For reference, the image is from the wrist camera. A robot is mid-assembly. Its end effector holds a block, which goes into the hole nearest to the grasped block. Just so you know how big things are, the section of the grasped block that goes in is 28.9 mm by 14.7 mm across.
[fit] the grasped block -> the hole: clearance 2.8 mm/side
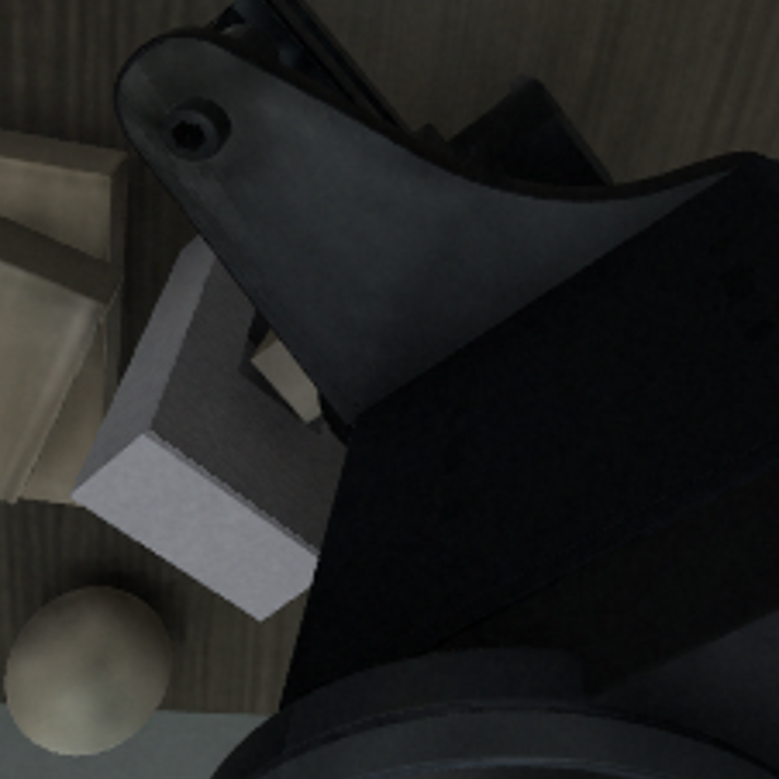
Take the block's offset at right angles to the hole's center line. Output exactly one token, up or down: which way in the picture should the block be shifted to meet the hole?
up
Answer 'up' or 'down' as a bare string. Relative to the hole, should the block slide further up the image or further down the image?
up
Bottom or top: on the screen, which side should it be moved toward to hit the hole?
top
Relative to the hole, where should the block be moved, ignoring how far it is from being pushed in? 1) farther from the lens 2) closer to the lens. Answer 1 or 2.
1
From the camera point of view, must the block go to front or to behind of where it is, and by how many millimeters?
To behind, 14.7 mm
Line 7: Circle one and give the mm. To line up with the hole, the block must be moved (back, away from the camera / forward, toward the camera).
Back, away from the camera, 14.7 mm
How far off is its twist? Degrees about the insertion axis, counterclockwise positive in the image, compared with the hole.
-11
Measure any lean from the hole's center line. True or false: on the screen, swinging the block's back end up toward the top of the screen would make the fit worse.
False
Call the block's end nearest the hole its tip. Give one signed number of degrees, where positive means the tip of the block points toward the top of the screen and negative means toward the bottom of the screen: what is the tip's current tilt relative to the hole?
4
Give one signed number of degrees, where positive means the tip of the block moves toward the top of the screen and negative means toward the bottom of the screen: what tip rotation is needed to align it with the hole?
-4
